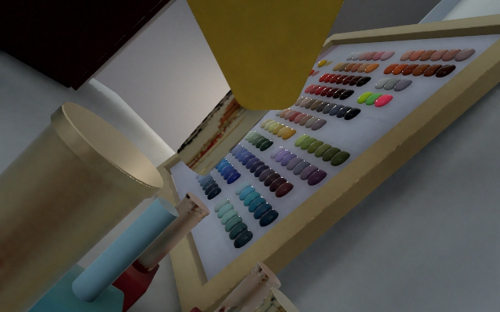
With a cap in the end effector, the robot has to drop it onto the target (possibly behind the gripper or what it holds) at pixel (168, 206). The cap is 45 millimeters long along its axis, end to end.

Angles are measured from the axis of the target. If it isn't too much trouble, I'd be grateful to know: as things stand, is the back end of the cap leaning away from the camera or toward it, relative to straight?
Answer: Toward
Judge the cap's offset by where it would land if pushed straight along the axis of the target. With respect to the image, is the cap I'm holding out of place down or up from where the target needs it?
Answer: up
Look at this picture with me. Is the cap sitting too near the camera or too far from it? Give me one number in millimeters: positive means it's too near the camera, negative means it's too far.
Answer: +3.2 mm
